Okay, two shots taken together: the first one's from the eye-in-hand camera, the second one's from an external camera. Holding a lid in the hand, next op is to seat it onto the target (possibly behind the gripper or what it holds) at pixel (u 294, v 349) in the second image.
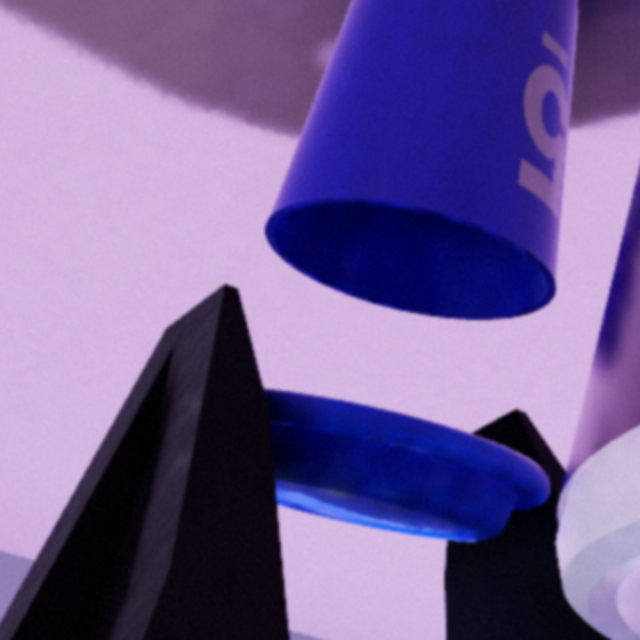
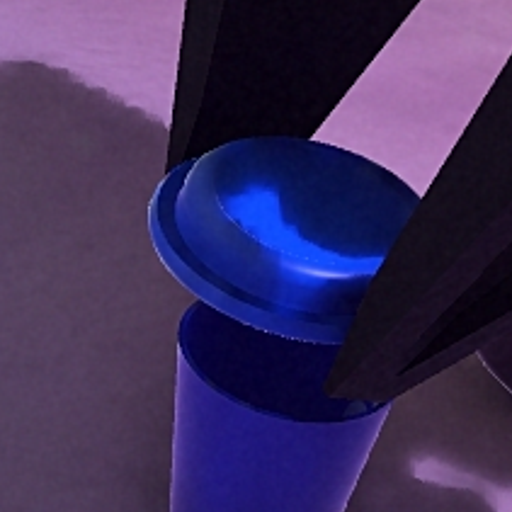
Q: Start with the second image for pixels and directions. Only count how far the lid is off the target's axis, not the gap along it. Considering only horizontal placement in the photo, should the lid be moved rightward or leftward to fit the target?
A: It should be moved rightward.
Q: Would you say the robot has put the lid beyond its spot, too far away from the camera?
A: No
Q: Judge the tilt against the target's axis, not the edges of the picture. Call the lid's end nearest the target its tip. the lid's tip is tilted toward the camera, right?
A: no
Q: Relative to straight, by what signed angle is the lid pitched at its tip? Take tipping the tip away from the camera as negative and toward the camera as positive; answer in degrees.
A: -3.9°
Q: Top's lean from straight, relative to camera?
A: 3.9° toward the camera.
